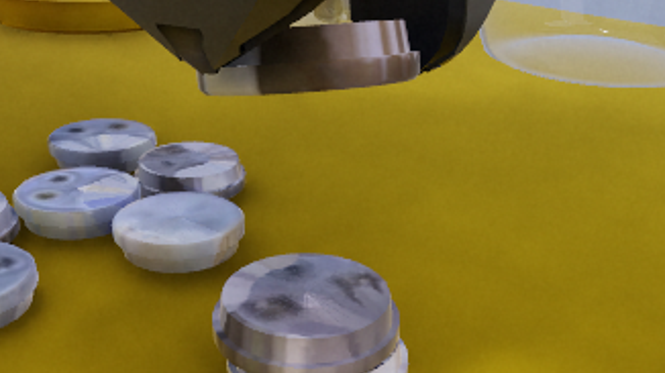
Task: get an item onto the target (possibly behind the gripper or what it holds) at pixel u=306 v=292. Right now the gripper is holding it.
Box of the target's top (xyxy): [221, 252, 389, 338]
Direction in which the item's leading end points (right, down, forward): [0.07, 0.94, 0.33]
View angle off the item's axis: 87°
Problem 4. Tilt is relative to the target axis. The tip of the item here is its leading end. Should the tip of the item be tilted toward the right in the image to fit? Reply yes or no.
no
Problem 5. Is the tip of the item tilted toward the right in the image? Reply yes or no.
yes
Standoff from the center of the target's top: 0.0281 m
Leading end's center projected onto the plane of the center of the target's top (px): (308, 291)
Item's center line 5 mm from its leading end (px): (306, 41)
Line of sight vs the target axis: 60°
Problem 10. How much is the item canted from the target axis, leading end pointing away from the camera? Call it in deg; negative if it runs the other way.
-13
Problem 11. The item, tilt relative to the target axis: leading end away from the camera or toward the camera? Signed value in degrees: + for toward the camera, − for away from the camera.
13
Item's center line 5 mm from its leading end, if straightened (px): (309, 42)
